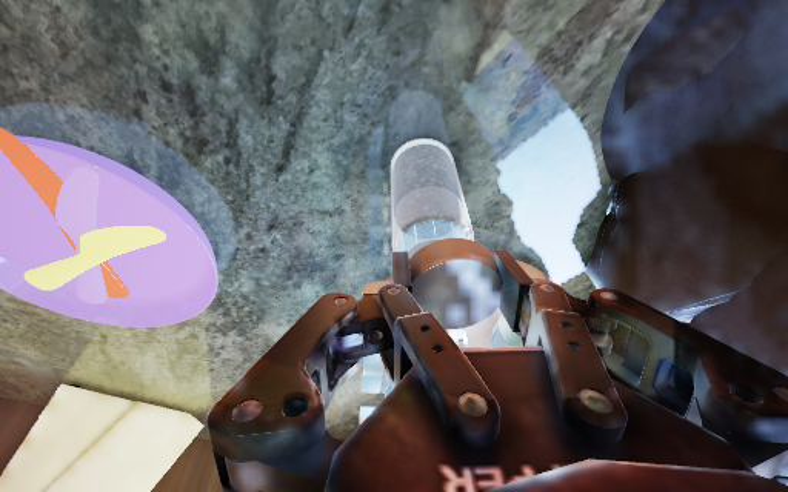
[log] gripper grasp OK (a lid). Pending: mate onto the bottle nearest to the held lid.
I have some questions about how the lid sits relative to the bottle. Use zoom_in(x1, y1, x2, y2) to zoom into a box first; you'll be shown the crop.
zoom_in(350, 180, 530, 360)
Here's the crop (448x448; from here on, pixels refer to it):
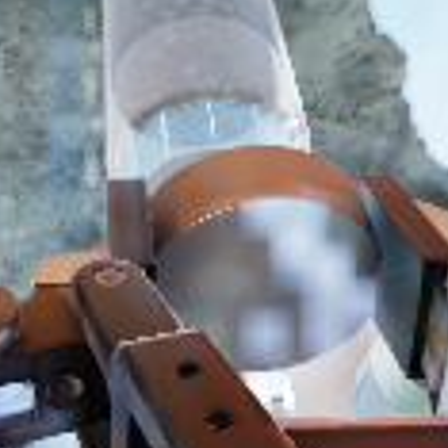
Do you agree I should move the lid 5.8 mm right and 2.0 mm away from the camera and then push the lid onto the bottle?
Not yet. That move goes the wrong way. Swing the lid's rear end 7 degrees away from the camera, pivoting on its leading end. Move the lid 5.8 mm left and 2.0 mm away from the camera. Then guide it straight on.
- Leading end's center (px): (249, 234)
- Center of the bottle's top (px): (214, 210)
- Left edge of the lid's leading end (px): (137, 253)
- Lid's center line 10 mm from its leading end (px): (258, 272)
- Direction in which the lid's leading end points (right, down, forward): [-0.02, -0.61, 0.79]
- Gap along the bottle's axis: 9.2 mm
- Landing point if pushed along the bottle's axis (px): (243, 199)
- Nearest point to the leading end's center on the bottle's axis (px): (219, 245)
